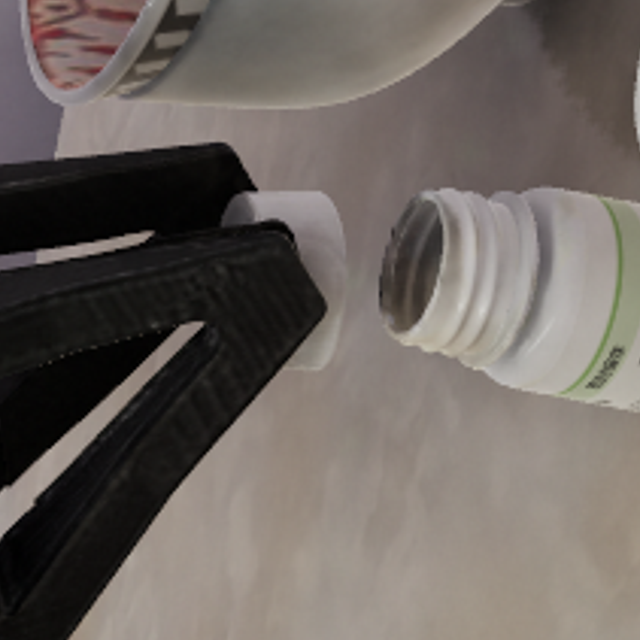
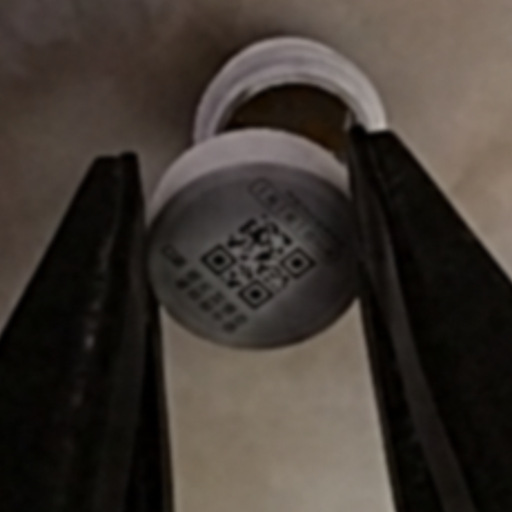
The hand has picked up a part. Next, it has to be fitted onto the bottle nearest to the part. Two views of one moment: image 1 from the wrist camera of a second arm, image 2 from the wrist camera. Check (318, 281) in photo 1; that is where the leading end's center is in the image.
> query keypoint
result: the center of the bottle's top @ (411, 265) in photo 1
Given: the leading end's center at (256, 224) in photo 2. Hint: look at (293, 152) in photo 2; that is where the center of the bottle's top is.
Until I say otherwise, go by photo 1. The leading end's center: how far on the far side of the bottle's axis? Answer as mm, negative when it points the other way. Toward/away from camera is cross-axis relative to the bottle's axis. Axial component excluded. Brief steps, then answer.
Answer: Leading end at (318, 281), bottle at (411, 265)
Gap along the axis ≈ 9.4 mm
Pushed straight on, it lands at (383, 293)
Its miss has a component of 22.2 px away from the camera
Scale that way ≈ 2.76 px/mm
Offset = 22.2 / 2.76 = 8.0 mm
Answer: 8.0
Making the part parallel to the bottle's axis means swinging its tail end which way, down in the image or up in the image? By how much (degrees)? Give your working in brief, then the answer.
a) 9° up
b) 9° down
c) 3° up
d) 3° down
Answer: Leading end at (318, 281)
10 mm back along its center line: (246, 278)
If it were straight, that would be at (249, 268)
The difference has a component of 10.8 px down in the image
At about 6.83 px/mm, that's 10.8 / 6.83 = 1.6 mm
Its tail end leans asin(1.6 / 10) = 9° that way, so its leading end points up in the image
Answer: a
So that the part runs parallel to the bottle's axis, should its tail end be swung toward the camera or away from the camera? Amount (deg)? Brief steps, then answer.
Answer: If it were straight, the part would be seen about 70° from end-on
It's seen about 73° from end-on
Its tail end leans 73 - 70 = 3° away from the camera, so its leading end points toward the camera
Answer: 3° toward
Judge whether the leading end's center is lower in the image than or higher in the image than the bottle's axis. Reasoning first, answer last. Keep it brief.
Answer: Leading end at (318, 281), bottle at (411, 265)
Gap along the axis ≈ 9.4 mm
Pushed straight on, it lands at (383, 293)
Its miss has a component of 32.5 px down in the image
Scale that way ≈ 6.93 px/mm
Offset = 32.5 / 6.93 = 4.7 mm
Answer: lower
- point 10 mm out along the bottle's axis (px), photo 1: (340, 252)
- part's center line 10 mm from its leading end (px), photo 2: (257, 257)
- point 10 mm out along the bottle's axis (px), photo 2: (295, 164)
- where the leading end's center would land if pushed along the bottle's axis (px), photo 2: (257, 209)
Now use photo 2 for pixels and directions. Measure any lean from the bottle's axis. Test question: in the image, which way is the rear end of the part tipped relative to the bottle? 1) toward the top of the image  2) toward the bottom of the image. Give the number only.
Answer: 2
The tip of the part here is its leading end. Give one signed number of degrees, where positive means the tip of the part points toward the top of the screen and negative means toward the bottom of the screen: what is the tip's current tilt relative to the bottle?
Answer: 9
